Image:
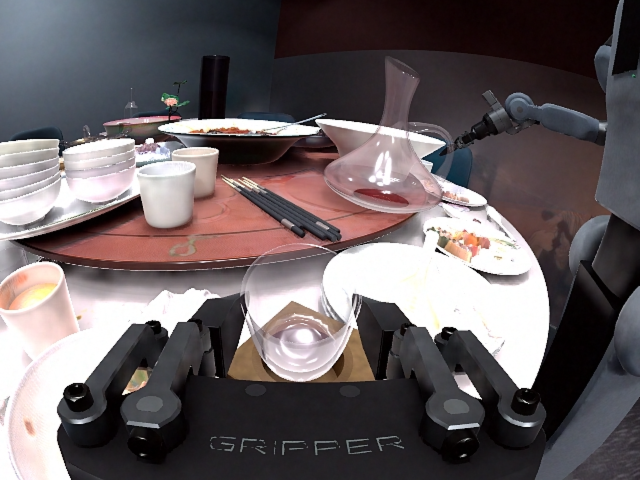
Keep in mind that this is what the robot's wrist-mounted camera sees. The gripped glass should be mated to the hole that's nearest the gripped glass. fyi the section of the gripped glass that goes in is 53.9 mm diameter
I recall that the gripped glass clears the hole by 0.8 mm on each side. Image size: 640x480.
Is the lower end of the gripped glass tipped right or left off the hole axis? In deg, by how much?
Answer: 2 deg right

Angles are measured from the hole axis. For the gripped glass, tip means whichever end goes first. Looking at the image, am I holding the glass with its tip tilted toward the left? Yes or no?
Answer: No

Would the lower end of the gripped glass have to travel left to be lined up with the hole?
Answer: no

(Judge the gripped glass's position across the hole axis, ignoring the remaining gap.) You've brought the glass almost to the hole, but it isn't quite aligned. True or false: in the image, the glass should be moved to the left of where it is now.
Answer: False

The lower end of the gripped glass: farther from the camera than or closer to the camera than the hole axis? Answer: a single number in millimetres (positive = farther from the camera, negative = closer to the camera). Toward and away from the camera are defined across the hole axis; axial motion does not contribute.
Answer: -0.3

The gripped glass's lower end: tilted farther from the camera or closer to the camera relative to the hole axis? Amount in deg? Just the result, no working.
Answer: 22 deg farther

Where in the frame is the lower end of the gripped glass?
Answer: [299, 345]

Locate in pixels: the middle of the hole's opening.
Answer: [302, 355]

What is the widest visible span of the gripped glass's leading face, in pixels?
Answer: 76

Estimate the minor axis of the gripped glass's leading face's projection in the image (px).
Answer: 70

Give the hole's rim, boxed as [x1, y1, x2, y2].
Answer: [260, 327, 344, 389]

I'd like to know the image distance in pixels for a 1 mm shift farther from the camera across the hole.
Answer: 1.1

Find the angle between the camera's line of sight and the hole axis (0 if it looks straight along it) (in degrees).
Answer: 41

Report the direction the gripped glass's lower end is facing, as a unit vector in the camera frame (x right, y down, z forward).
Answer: [-0.07, 0.66, 0.75]

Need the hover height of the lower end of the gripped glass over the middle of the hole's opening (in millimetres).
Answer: 10.3

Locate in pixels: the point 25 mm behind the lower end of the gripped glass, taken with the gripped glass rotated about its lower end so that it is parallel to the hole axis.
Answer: [303, 316]

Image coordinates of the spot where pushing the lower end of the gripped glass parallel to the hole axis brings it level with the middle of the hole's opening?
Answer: [298, 355]
